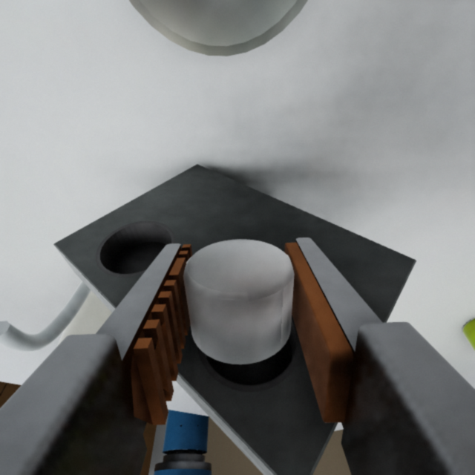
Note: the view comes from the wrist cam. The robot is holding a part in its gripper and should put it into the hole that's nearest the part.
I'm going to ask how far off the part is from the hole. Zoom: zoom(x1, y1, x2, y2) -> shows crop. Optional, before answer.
zoom(150, 250, 350, 450)
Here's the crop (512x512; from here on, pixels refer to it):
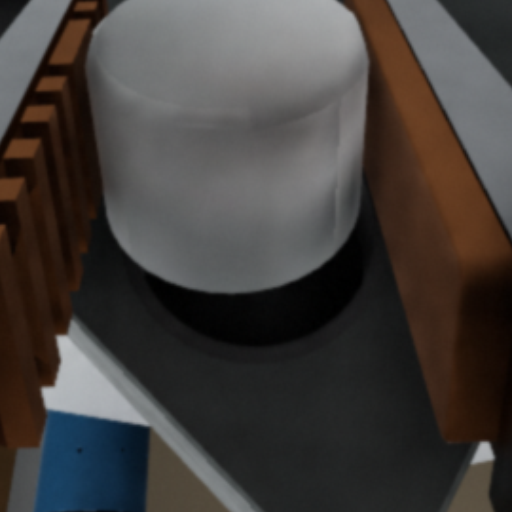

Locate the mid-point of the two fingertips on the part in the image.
(228, 43)

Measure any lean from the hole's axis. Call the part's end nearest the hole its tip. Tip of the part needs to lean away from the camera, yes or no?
Yes

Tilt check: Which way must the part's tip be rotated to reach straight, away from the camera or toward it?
The tip must be rotated 19° away from the camera.

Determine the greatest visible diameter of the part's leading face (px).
254 px

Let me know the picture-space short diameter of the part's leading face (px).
186 px

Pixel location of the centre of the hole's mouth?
(252, 214)

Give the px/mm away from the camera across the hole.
8.6

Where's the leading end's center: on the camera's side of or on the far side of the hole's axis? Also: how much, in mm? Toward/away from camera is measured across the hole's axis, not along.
camera's side, 0.6 mm

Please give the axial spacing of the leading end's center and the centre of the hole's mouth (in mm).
8.1 mm

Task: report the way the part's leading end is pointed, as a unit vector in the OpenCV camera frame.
[0.04, 0.90, 0.43]

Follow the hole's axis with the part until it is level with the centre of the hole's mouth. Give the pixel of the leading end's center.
(234, 219)

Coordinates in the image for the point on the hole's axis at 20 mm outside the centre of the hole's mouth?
(252, 114)

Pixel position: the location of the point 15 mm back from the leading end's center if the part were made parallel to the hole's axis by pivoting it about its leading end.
(228, 100)
